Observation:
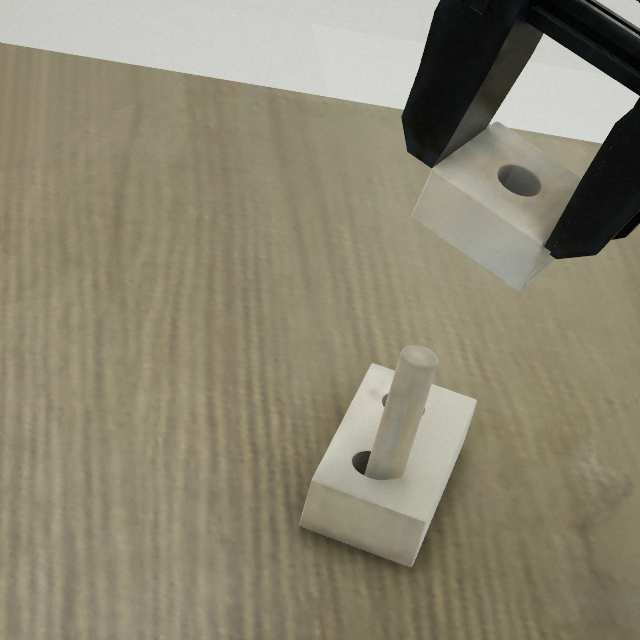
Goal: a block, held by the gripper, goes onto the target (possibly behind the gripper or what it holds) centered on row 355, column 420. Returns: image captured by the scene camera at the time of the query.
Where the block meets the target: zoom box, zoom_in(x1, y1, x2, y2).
zoom_in(330, 120, 620, 410)
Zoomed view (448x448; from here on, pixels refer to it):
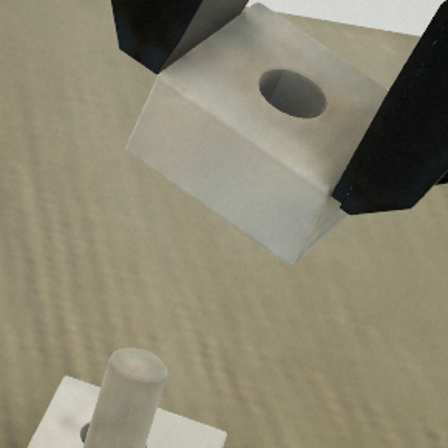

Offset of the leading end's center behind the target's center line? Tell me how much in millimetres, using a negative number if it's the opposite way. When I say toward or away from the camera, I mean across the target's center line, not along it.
+2.7

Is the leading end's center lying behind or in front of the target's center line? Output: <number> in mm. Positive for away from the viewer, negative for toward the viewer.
+2.7

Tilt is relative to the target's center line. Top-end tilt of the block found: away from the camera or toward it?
The top end is tilted 10.0° toward the camera.

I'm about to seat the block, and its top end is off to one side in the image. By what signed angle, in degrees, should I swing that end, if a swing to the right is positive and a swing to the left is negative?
-6.9°

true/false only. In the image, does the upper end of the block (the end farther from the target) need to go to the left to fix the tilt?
true

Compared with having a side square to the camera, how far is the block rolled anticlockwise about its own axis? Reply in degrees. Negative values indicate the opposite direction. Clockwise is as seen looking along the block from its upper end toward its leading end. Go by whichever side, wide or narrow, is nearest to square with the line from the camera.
-14.5

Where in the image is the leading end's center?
[255, 168]

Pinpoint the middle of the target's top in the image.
[139, 363]

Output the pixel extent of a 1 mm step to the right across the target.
6.6

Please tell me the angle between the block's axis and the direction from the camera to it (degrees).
53.6°

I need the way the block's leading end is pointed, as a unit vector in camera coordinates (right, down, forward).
[-0.30, 0.69, 0.66]

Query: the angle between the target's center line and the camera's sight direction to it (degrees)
59.0°

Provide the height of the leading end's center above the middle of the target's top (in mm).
36.1 mm

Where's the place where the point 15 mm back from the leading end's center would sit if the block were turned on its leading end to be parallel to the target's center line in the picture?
[283, 79]
